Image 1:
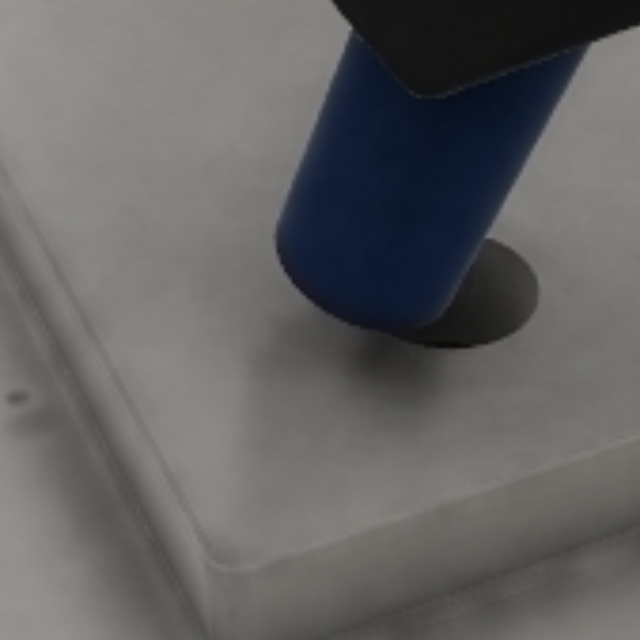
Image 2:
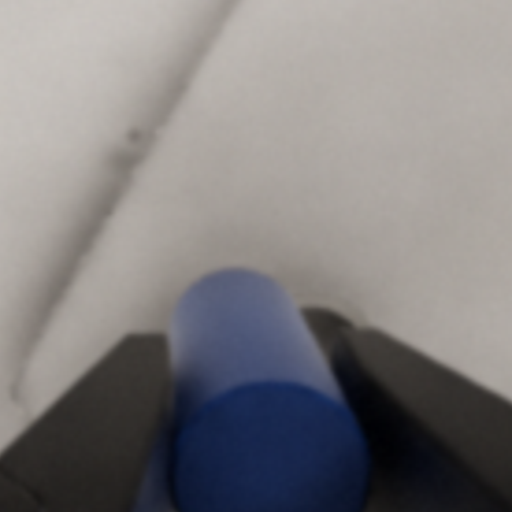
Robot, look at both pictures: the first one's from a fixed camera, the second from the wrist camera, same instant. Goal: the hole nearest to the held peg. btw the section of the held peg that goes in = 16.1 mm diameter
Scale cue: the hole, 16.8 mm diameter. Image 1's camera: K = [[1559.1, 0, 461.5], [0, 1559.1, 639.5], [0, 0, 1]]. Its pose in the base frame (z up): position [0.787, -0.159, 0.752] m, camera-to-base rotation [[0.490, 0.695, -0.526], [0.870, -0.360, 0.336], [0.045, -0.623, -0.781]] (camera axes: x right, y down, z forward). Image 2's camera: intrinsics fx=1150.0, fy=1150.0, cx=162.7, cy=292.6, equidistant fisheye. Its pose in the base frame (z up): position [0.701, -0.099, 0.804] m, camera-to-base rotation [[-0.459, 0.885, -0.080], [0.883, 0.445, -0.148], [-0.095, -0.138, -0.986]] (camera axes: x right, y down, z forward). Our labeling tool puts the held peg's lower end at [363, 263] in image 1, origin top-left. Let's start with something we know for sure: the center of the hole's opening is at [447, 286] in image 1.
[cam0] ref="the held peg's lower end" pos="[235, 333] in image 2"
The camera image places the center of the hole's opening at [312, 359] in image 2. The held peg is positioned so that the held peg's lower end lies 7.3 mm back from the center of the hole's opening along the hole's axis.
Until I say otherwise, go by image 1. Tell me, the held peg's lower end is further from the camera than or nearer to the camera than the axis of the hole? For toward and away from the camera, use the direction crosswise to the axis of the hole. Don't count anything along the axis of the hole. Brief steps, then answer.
Lower end at [363, 263], hole at [447, 286]
Gap along the axis ≈ 7.3 mm
Pushed straight in, it lands at [364, 329]
Its miss has a component of 45.7 px nearer to the camera
Scale that way ≈ 7.17 px/mm
Offset = 45.7 / 7.17 = 6.4 mm
Answer: nearer

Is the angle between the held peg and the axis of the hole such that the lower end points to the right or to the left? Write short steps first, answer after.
Lower end at [363, 263]
10 mm back along its center line: [403, 178]
If it were straight, that would be at [363, 162]
The difference has a component of 40.7 px to the right
At about 12.44 px/mm, that's 40.7 / 12.44 = 3.3 mm
Its tail end leans asin(3.3 / 10) = 19° that way, so its lower end points to the left
Answer: left

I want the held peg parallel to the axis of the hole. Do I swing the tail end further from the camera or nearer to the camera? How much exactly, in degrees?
7° further

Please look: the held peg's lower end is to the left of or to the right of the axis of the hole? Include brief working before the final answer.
Lower end at [363, 263], hole at [447, 286]
Gap along the axis ≈ 7.3 mm
Pushed straight in, it lands at [364, 329]
Its miss has a component of 82.2 px to the left
Scale that way ≈ 11.04 px/mm
Offset = 82.2 / 11.04 = 7.4 mm
Answer: left
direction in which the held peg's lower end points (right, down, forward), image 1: [-0.37, 0.49, 0.79]
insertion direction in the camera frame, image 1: [-0.04, 0.62, 0.78]
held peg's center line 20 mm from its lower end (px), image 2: [247, 378]
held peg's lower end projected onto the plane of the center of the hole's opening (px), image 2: [237, 339]

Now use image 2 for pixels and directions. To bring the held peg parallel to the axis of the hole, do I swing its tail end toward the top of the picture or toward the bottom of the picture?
up
